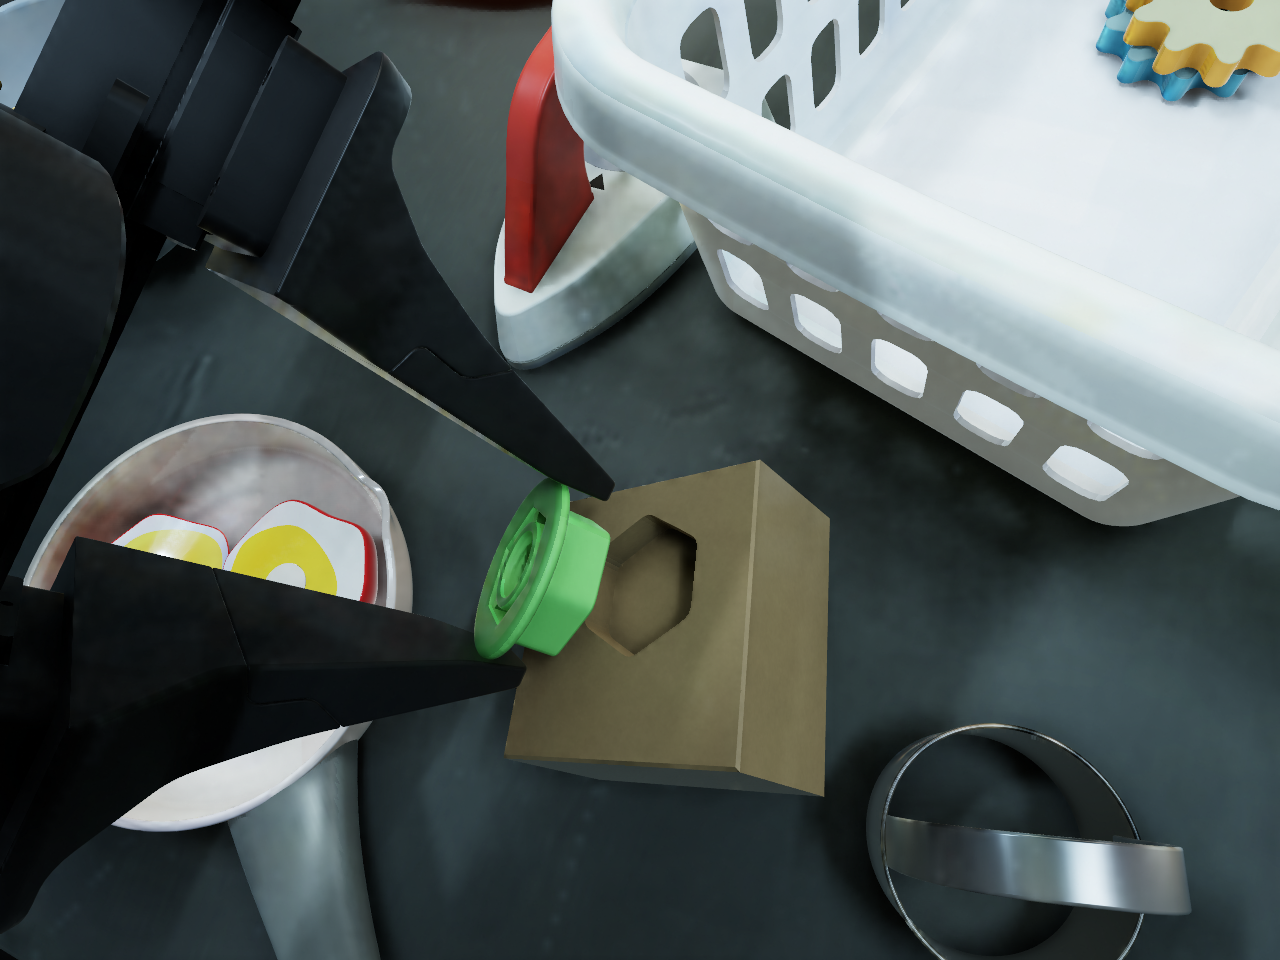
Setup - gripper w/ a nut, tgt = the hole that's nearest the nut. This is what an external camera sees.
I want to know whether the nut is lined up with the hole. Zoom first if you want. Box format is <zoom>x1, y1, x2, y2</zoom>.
<zoom>470, 410, 770, 710</zoom>
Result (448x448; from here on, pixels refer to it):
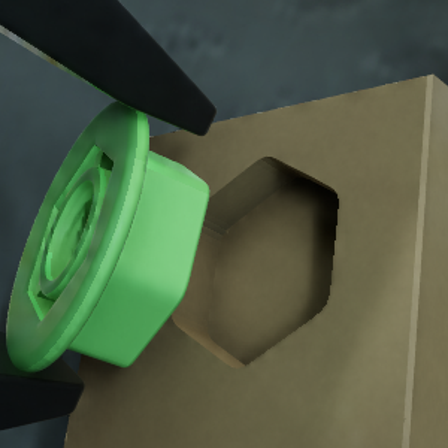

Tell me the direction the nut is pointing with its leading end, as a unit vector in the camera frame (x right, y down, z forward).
[0.85, 0.39, 0.36]

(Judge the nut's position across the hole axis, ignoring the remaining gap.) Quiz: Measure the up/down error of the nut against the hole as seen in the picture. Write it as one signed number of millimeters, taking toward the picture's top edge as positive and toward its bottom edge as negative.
-5.9 mm

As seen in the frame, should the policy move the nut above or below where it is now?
Above

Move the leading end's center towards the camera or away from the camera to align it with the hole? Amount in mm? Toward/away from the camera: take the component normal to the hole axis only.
towards, 4.6 mm

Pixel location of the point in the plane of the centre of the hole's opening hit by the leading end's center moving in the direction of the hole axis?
(209, 288)

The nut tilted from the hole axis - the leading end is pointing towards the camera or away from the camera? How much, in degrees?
towards, 22°

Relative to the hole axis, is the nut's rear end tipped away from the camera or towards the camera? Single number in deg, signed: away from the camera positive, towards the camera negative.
22

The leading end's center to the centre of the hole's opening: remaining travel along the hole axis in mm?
10.3 mm

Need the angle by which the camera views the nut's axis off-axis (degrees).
70°

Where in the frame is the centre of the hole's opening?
(252, 258)

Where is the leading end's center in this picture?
(156, 263)
